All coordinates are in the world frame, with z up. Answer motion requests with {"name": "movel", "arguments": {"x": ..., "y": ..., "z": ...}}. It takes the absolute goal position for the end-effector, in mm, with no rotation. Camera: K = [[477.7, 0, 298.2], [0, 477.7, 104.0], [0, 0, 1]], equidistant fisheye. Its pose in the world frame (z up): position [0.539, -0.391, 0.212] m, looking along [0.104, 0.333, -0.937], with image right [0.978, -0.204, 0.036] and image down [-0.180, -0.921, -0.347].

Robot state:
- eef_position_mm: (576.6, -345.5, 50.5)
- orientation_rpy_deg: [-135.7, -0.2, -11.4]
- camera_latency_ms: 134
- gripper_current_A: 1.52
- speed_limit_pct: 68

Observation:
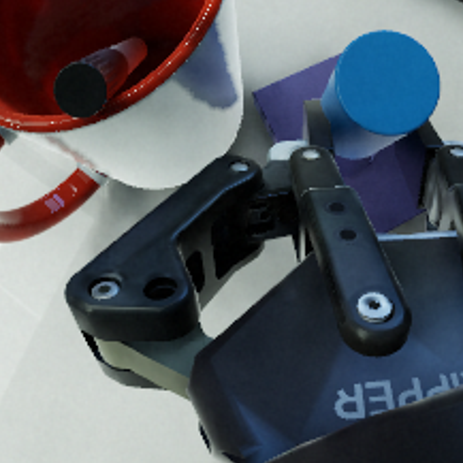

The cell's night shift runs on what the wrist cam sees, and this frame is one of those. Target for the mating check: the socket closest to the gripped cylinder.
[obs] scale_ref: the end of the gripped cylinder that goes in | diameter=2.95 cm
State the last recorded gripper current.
1.52 A

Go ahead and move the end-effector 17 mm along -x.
{"name": "movel", "arguments": {"x": 559.6, "y": -345.5, "z": 50.5}}
